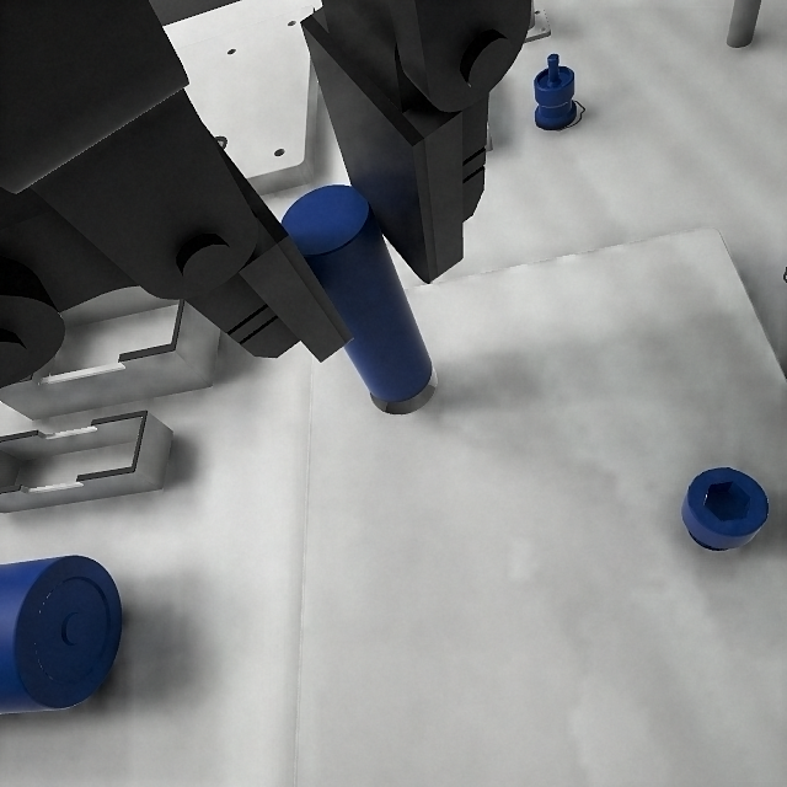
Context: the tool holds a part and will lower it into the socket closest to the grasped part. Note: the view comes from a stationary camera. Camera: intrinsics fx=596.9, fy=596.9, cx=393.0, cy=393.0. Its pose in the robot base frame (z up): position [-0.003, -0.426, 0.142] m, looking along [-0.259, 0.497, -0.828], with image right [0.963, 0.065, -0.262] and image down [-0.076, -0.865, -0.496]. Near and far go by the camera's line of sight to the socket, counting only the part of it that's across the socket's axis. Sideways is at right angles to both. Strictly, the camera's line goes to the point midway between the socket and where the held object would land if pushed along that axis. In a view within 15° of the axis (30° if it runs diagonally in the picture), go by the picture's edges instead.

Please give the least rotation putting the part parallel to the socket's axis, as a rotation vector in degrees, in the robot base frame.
[-1, 0, 0]

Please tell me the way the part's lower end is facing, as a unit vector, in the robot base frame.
[0.00, 0.01, -1.00]

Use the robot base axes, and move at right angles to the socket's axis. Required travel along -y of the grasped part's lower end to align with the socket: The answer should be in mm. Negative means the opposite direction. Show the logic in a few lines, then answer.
Move right ≈ -0.3 mm, along [0.90, 0.43, 0.00]
Move farther from the camera ≈ 3.2 mm, along [-0.43, 0.90, 0.00]
y: -0.3 × 0.43 + 3.2 × 0.9 = 2.8 mm
Answer: -2.8

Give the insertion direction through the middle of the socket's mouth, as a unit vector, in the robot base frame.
[0.00, 0.00, -1.00]

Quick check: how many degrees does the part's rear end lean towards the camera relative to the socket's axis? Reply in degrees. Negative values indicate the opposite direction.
1

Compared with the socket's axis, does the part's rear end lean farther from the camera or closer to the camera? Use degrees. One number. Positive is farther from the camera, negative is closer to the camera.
-1

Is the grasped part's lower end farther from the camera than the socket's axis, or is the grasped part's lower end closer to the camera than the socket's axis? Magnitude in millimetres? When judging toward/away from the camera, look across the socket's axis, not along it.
Closer, 3.2 mm

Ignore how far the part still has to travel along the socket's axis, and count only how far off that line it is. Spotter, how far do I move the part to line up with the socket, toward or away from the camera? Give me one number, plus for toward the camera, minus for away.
-3.2 mm

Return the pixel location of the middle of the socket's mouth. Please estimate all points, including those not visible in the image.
(402,384)

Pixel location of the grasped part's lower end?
(398,373)

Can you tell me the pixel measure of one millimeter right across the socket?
4.0

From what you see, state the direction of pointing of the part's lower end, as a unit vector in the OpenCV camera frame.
[0.26, 0.49, 0.83]

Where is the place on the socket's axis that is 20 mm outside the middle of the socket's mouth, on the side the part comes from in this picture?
(380,338)

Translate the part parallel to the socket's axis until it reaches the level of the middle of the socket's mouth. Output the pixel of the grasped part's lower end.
(408,393)

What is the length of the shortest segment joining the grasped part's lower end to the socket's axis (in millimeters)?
3.3 mm
